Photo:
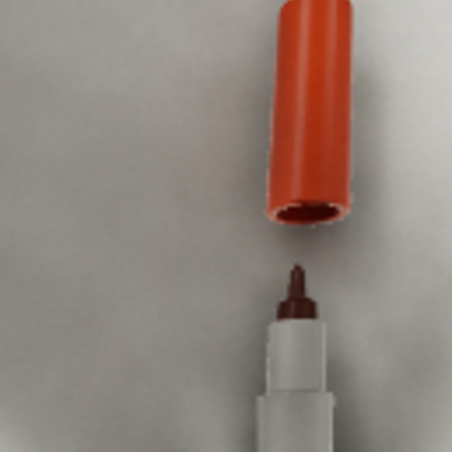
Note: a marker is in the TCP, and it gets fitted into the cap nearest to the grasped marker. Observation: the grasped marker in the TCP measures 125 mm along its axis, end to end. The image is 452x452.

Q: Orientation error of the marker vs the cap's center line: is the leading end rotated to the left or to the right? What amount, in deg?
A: 1° left
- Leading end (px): (297, 261)
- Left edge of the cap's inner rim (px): (276, 215)
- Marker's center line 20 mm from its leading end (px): (296, 364)
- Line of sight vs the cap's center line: 74°
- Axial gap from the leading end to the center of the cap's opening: 8.8 mm
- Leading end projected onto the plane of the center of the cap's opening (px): (299, 214)
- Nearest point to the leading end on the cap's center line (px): (305, 261)
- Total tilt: 3°
